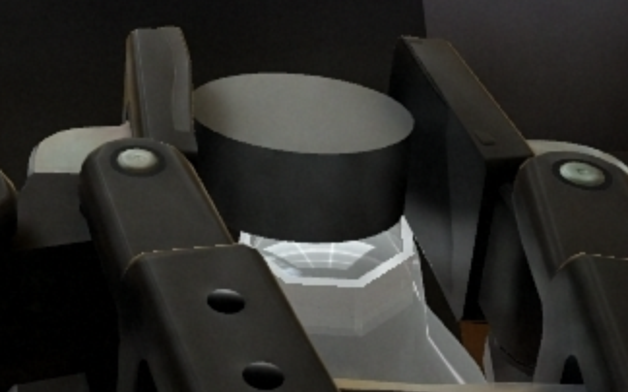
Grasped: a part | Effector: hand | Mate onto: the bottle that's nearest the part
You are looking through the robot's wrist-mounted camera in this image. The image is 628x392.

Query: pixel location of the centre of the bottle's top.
x=325, y=226
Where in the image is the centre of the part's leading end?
x=291, y=192
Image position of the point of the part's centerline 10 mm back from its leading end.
x=297, y=123
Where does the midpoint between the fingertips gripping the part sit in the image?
x=283, y=94
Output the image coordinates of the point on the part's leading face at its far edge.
x=289, y=150
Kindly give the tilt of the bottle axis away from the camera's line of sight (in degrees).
49°
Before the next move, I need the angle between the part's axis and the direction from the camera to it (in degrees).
66°
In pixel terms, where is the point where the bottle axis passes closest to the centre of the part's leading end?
x=324, y=191
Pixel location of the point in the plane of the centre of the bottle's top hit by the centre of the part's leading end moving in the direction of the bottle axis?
x=293, y=227
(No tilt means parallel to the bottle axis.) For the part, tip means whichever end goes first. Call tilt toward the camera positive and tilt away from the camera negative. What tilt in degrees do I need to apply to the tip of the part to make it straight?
-15°
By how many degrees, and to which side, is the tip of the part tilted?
6° to the left
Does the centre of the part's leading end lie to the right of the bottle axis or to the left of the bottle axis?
left
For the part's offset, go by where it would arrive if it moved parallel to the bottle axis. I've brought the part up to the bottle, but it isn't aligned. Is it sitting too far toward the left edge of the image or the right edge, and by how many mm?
The left edge, 4.4 mm
